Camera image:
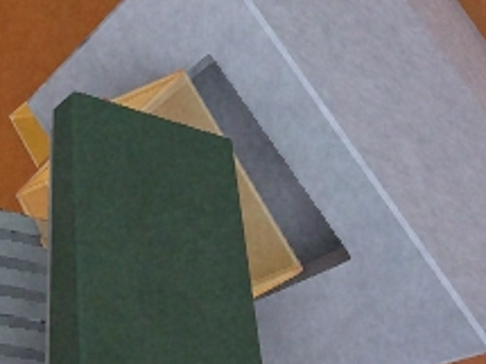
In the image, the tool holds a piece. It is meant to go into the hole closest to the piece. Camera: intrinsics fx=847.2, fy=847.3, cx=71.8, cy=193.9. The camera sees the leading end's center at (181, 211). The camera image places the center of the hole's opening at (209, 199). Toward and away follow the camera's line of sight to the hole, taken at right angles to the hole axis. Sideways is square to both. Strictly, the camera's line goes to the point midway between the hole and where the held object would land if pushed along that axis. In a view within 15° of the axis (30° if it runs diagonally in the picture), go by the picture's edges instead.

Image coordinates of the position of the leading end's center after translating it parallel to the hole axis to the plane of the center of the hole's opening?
(195, 201)
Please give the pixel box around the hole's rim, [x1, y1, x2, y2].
[92, 52, 353, 321]
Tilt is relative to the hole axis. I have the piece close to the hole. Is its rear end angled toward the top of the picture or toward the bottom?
Top
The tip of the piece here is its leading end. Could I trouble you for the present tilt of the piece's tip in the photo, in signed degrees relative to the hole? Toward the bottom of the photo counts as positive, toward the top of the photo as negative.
+9°
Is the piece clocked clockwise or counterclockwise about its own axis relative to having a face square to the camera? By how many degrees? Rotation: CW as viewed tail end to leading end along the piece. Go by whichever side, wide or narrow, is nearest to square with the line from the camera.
9° counterclockwise
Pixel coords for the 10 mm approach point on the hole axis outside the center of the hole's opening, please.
(168, 229)
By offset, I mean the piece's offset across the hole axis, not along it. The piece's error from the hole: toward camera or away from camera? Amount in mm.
Away from camera, 2 mm.
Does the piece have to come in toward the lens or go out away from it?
in
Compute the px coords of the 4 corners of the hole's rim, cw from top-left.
(92, 151), (209, 52), (353, 259), (208, 321)
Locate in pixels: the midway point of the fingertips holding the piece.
(73, 200)
